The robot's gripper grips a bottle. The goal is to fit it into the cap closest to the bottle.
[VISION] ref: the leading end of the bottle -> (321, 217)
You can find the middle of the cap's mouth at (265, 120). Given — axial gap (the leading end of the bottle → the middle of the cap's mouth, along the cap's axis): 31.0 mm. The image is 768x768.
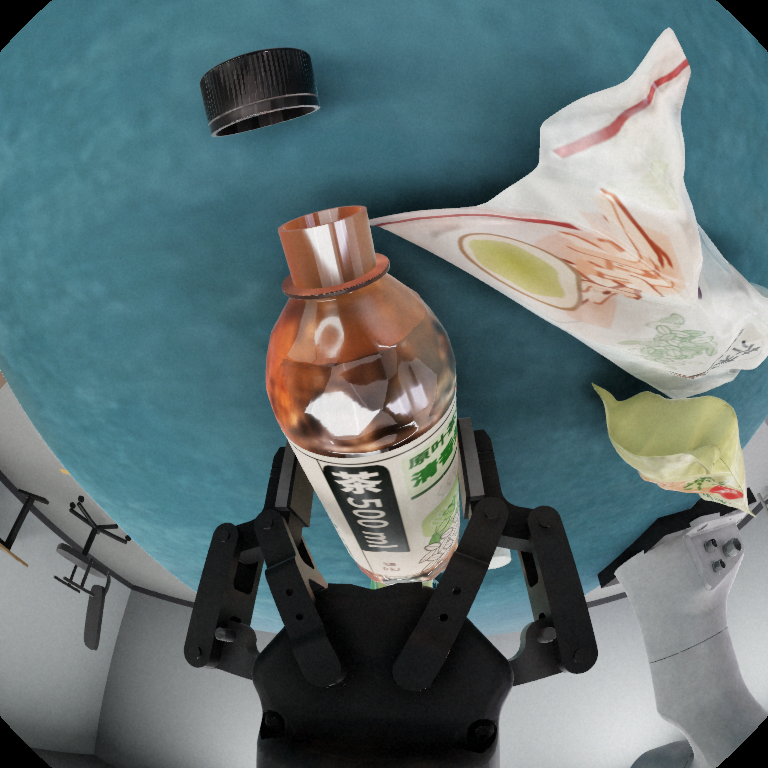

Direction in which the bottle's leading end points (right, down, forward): [-0.16, -0.76, -0.62]
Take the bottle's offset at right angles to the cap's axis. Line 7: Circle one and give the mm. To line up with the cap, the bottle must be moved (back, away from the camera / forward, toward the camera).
Back, away from the camera, 4.3 mm
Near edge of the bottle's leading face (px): (325, 224)
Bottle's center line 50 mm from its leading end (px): (357, 361)
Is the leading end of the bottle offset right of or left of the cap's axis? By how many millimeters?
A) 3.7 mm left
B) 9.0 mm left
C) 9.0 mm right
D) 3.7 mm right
C
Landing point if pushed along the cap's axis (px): (298, 110)
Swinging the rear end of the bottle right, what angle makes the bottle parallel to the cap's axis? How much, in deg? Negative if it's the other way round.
-1
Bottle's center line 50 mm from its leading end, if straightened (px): (355, 362)
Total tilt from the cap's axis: 1°
